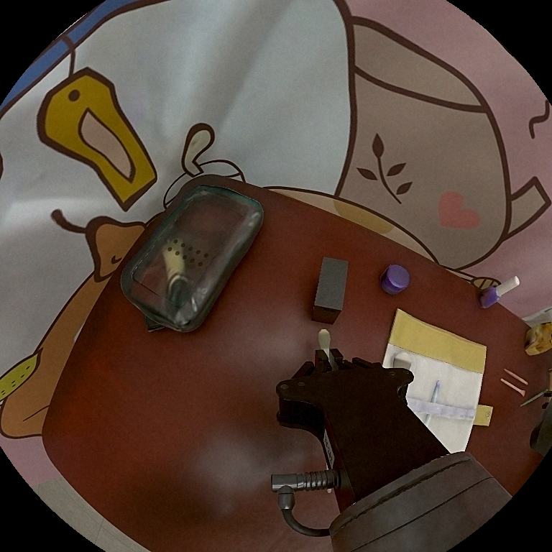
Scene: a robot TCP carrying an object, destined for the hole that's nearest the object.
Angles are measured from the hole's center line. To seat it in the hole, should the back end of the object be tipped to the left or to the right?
left

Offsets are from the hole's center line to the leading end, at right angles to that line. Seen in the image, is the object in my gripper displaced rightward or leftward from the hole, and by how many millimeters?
Leftward, 2.1 mm

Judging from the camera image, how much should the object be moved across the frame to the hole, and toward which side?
2.1 mm toward the right

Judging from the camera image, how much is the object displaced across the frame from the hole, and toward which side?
2.1 mm toward the left

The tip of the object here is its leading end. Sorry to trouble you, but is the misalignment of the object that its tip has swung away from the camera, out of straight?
No

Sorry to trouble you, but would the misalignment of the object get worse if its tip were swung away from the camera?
No
